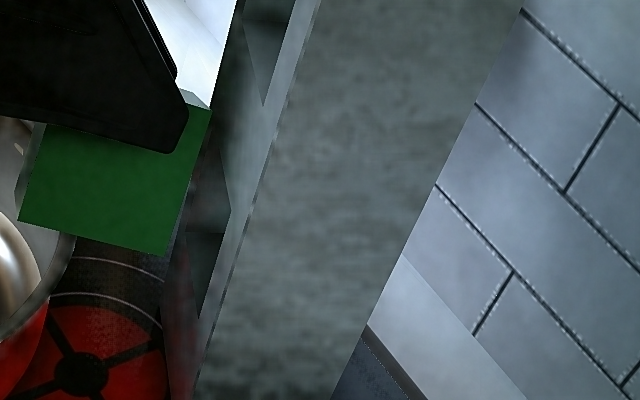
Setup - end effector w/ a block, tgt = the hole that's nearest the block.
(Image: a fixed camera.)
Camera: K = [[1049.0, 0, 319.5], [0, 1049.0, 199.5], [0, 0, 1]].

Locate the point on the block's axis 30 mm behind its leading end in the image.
[64, 140]

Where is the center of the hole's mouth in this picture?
[205, 222]

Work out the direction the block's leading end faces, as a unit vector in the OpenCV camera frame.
[0.90, 0.26, 0.36]

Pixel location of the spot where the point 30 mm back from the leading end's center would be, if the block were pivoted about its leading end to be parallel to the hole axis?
[60, 167]

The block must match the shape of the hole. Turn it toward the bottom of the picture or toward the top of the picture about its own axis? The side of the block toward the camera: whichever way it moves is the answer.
Down

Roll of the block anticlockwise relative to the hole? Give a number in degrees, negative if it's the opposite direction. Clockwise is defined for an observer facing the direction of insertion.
32

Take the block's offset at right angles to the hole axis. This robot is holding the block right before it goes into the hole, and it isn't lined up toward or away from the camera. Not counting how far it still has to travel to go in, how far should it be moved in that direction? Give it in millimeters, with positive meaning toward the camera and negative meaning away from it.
-3.0 mm

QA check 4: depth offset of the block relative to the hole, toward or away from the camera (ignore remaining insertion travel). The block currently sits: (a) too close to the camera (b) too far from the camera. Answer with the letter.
a

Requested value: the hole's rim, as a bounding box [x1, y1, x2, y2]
[184, 121, 231, 320]

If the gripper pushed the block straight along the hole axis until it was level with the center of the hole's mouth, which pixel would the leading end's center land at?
[210, 173]

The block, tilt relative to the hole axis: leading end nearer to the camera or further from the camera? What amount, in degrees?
Further, 3 degrees

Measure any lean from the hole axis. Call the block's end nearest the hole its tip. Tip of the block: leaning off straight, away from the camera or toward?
Away

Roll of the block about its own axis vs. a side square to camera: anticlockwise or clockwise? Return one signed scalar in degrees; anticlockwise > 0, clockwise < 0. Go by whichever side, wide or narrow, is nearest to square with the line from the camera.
-11

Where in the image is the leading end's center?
[179, 172]

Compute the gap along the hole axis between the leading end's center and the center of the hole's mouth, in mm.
8.3 mm
